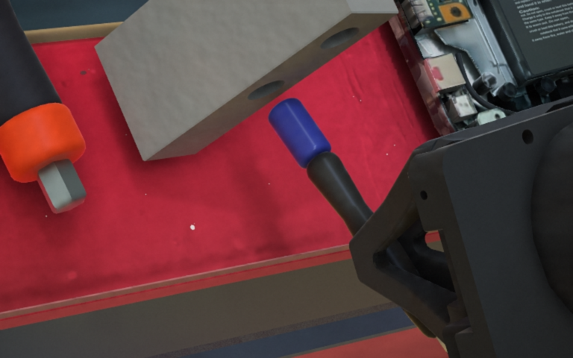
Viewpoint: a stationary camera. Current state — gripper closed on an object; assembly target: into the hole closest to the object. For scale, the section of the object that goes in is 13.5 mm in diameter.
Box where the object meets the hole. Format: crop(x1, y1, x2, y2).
crop(220, 60, 380, 220)
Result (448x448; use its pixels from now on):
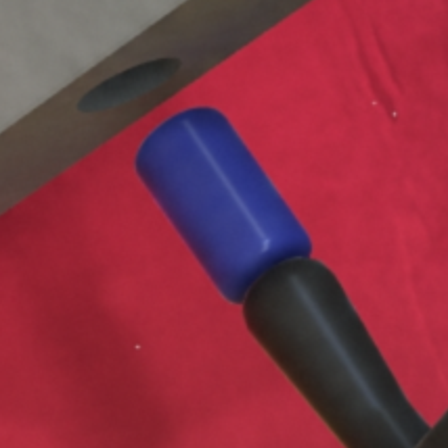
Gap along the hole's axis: 7.4 mm
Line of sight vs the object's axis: 64.7 degrees
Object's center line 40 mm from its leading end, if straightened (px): (304, 419)
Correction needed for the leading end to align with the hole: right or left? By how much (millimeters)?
Left, 2.4 mm
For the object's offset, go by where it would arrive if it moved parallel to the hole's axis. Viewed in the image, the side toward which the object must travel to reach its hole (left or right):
Left
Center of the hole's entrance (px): (129, 85)
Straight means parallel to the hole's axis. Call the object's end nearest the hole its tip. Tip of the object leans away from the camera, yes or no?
Yes
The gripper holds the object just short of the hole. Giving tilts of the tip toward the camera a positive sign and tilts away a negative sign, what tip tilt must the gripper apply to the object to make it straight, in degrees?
+11.9°
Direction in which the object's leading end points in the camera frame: [-0.53, -0.76, 0.38]
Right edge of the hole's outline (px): (181, 61)
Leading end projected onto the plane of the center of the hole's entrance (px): (150, 84)
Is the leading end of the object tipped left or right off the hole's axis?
Left
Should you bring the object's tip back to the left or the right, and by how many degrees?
The right, 9.7°
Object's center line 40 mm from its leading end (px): (346, 377)
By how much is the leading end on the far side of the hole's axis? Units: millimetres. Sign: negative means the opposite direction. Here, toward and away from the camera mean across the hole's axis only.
+4.0
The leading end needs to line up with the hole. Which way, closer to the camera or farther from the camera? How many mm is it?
Closer, 4.0 mm
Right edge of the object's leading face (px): (217, 107)
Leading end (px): (173, 135)
